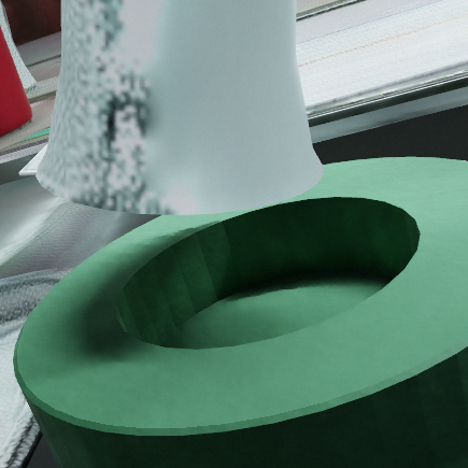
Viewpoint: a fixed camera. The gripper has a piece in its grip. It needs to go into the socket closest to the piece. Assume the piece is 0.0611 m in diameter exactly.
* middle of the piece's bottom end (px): (178, 165)
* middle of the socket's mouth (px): (259, 263)
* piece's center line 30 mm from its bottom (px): (178, 18)
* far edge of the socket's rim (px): (240, 214)
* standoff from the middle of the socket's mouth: 23.1 mm
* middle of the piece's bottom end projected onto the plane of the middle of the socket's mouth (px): (209, 259)
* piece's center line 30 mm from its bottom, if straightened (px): (132, 26)
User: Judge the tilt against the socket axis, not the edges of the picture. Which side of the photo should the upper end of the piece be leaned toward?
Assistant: The left.
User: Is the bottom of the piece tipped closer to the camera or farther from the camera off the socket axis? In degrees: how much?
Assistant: farther, 2°
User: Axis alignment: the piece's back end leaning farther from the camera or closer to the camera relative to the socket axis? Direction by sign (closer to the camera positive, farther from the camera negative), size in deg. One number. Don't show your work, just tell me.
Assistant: 2
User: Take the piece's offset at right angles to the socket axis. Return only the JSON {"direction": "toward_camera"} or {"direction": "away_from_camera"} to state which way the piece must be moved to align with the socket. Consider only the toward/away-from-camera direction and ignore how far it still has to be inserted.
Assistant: {"direction": "toward_camera"}
